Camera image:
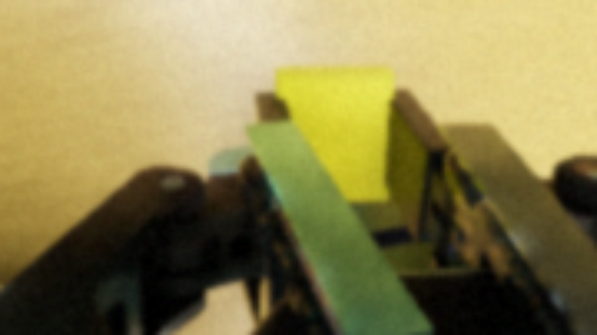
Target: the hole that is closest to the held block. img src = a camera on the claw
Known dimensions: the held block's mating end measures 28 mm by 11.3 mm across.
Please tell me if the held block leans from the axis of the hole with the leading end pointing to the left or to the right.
left
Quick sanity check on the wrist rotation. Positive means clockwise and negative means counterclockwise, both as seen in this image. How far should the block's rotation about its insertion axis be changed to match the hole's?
-10.8°
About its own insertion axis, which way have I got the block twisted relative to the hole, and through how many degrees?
Clockwise, through 10.8 degrees.
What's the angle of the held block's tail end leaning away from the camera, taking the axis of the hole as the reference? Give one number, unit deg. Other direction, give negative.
-4.9
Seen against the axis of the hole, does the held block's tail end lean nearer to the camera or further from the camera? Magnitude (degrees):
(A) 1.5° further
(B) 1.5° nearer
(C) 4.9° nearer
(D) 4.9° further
C
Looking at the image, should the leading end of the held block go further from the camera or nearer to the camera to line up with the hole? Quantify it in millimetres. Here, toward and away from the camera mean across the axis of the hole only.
Hard to tell from this view: probably between 0 mm and 11 mm further. A closer look or another angle would help.
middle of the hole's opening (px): (400, 235)
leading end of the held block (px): (329, 194)
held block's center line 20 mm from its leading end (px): (331, 118)
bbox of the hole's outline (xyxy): [338, 219, 465, 252]
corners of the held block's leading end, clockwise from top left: (275, 187), (380, 188), (388, 202), (276, 201)
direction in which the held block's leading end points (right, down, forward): [0.01, 0.98, 0.20]
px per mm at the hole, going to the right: 4.0
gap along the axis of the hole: 13 mm
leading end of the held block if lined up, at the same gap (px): (393, 184)
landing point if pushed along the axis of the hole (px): (337, 245)
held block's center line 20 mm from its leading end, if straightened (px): (319, 118)
